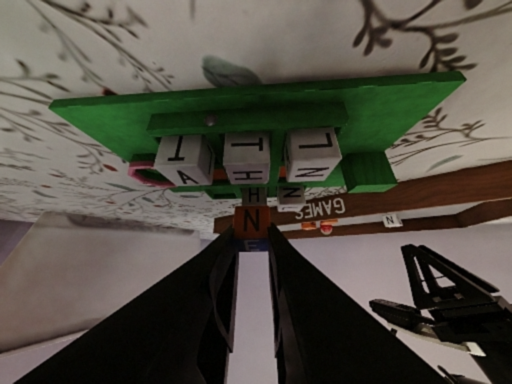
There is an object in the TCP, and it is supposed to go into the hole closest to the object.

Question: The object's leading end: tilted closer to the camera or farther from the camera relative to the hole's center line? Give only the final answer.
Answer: farther
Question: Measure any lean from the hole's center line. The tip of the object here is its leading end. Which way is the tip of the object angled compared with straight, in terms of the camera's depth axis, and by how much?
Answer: Away from the camera, 19°
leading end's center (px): (252,214)
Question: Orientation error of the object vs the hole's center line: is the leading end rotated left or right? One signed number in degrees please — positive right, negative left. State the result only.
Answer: 1
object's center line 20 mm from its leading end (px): (252,245)
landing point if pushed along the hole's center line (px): (252,177)
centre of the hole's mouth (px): (252,177)
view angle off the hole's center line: 62°
